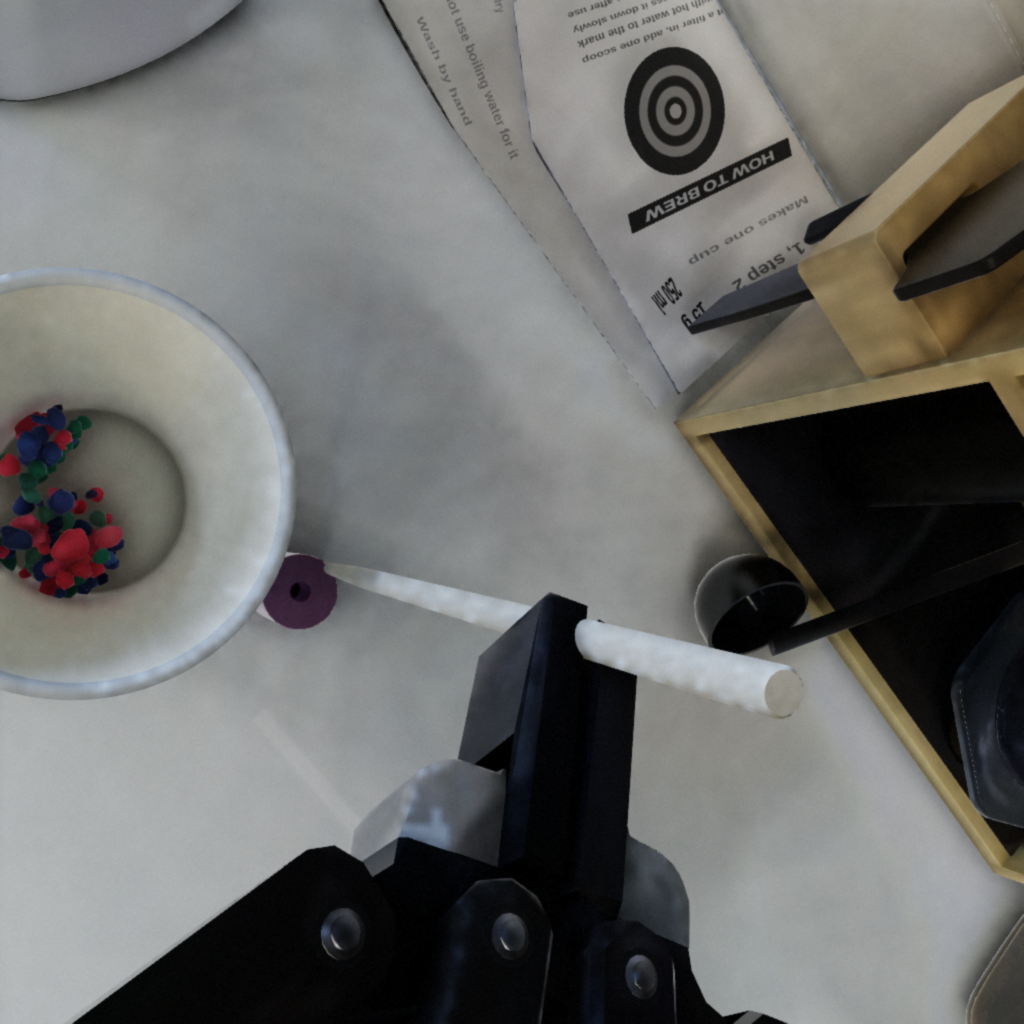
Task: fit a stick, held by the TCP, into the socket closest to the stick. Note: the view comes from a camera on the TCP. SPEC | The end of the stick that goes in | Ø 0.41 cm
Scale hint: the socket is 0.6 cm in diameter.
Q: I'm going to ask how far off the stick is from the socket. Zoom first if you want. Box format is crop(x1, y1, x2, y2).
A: crop(290, 510, 400, 620)
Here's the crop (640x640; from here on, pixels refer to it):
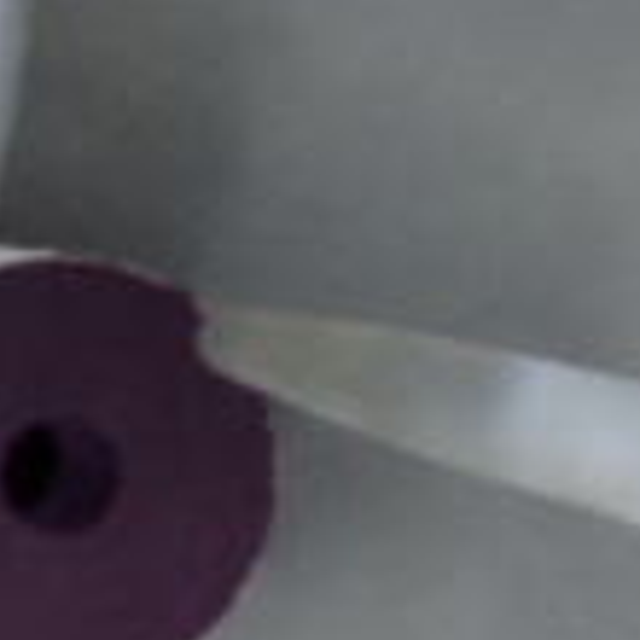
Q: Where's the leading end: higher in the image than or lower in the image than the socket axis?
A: higher
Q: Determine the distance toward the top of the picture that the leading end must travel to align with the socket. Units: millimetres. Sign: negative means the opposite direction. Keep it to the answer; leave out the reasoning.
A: -7.1
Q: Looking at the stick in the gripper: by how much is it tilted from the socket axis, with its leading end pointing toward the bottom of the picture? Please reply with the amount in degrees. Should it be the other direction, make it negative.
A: -1
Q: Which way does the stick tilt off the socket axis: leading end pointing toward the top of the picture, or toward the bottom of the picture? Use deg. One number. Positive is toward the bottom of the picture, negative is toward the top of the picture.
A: -1
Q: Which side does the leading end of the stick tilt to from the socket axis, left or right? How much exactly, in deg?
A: 0 deg
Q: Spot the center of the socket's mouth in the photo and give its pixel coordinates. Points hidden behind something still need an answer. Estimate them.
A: (61, 475)
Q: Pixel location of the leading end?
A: (226, 339)
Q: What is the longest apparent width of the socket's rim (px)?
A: 121 px
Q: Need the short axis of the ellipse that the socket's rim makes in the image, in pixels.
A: 117 px
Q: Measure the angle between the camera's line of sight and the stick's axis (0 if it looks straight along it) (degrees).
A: 12 deg
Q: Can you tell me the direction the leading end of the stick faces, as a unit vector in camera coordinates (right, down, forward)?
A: [-0.37, 0.00, 0.93]
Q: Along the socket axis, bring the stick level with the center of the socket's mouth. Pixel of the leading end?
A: (201, 335)
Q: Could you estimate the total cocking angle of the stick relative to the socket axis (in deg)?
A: 1 deg
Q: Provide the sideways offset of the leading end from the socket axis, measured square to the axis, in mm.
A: 10.1 mm
